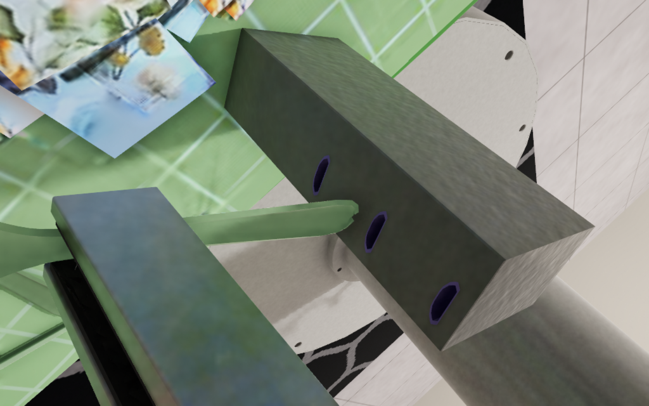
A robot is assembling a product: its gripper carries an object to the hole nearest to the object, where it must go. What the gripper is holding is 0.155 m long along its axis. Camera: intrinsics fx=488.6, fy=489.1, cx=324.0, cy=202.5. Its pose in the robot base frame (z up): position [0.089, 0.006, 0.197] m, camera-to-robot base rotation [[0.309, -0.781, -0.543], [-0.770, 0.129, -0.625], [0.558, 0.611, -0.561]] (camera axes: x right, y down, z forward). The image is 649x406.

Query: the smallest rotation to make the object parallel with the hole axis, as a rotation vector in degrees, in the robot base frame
[0, 0, 5]
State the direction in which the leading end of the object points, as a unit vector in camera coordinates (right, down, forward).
[0.75, -0.06, 0.66]
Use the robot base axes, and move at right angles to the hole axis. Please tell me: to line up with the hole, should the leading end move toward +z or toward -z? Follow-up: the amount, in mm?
4.3 mm +z
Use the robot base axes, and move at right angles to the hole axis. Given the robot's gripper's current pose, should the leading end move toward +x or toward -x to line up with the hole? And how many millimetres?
5.9 mm -x
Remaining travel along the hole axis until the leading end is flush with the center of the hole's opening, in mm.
9.0 mm
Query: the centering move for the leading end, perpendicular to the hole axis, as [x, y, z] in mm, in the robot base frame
[-5.9, 0.0, 4.3]
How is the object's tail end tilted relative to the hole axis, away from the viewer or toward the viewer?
Toward
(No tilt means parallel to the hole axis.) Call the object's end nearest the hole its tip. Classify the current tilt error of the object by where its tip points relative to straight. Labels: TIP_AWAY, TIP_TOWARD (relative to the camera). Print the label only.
TIP_AWAY
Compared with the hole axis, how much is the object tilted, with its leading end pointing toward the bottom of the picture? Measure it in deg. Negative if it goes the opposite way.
4
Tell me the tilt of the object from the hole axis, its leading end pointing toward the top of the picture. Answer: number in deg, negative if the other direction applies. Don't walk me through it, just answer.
-4
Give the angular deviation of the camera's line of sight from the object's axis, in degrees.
45
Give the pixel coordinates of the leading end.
(354, 214)
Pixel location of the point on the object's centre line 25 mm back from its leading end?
(297, 220)
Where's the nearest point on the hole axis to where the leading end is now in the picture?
(355, 235)
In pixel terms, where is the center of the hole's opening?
(374, 231)
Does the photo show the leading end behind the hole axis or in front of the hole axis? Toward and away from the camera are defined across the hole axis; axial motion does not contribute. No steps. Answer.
In front
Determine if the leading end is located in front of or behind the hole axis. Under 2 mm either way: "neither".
neither
